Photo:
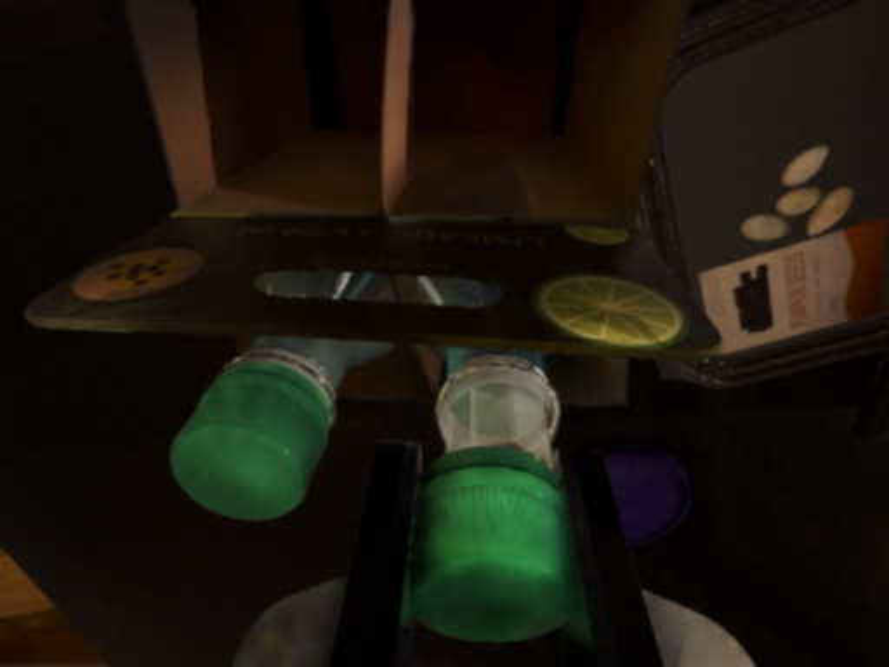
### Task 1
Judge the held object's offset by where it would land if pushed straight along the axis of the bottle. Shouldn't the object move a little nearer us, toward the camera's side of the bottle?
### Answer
No
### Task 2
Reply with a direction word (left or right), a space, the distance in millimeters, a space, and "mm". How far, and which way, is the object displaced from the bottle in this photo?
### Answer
left 2 mm
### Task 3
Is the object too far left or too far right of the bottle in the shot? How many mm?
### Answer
Left, 2 mm
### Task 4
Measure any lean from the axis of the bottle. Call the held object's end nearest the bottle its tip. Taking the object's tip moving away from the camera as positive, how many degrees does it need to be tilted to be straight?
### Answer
5°
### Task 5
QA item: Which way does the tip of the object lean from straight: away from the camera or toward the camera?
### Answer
The tip leans 5° toward the camera.
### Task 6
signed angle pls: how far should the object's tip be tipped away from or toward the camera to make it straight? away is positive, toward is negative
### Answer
+5°
